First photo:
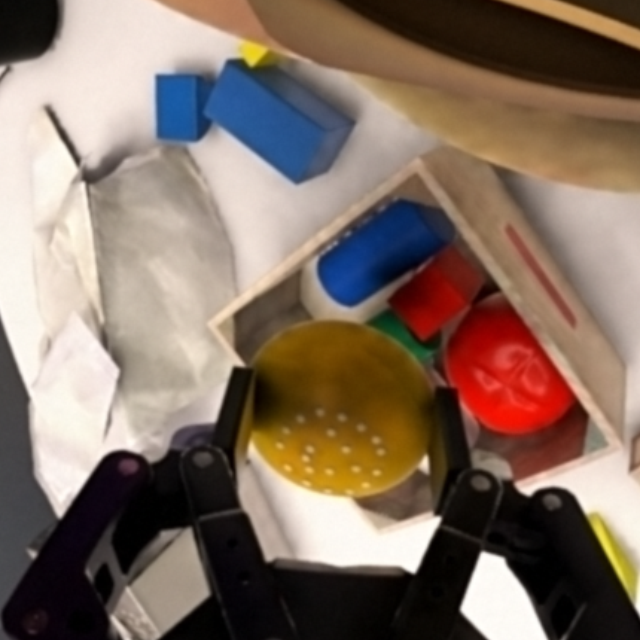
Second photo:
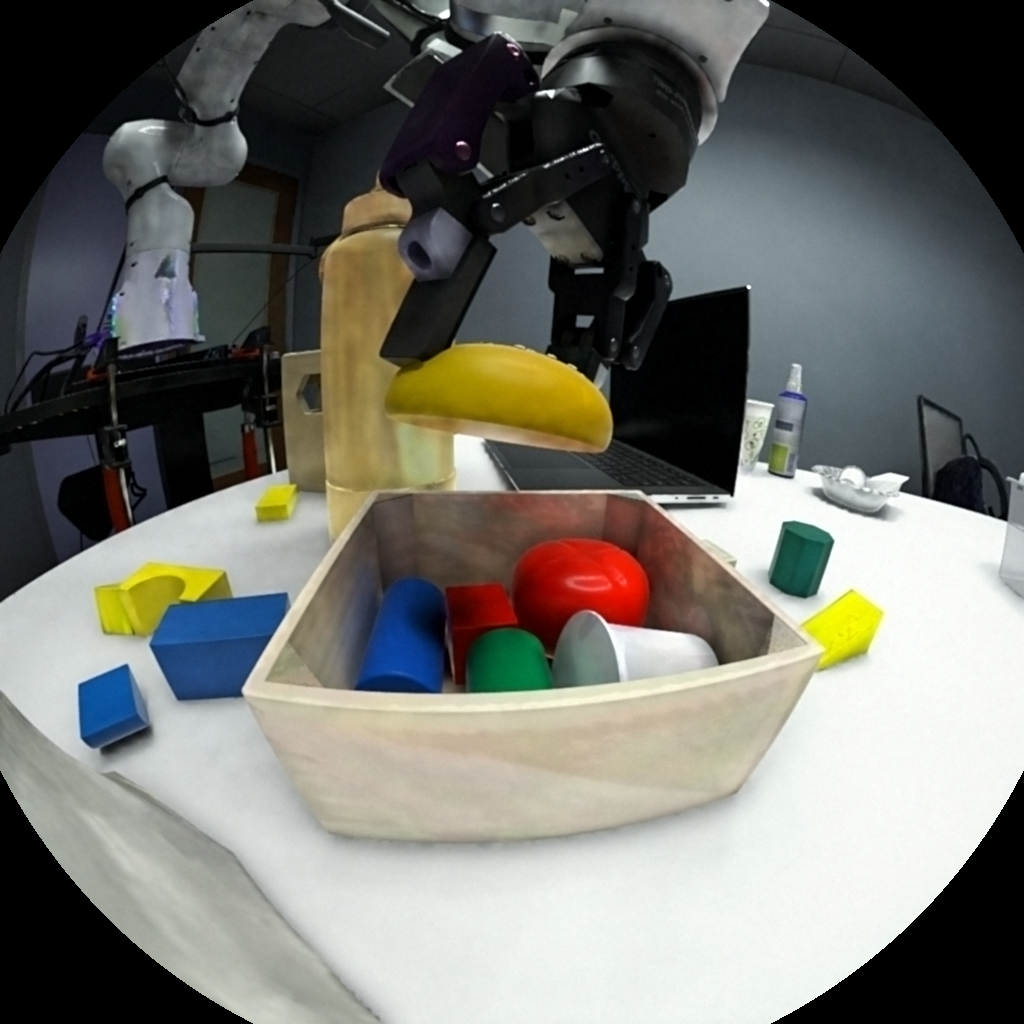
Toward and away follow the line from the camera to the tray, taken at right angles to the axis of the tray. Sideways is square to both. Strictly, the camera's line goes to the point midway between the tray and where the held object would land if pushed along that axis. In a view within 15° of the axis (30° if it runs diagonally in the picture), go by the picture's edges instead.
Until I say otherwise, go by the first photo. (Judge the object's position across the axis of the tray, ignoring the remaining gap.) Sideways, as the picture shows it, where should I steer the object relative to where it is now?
Further right
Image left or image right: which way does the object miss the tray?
Image left
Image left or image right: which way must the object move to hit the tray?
Image right
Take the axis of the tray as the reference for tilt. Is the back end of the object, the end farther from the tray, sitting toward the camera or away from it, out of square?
Toward the camera
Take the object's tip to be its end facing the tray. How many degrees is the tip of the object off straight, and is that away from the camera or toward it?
9°, away from the camera
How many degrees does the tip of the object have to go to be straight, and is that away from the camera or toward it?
9°, toward the camera
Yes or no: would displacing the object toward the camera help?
No
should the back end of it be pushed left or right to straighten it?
left
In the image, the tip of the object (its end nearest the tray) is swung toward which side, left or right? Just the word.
left
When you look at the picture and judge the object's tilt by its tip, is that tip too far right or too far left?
The tip is too far left.
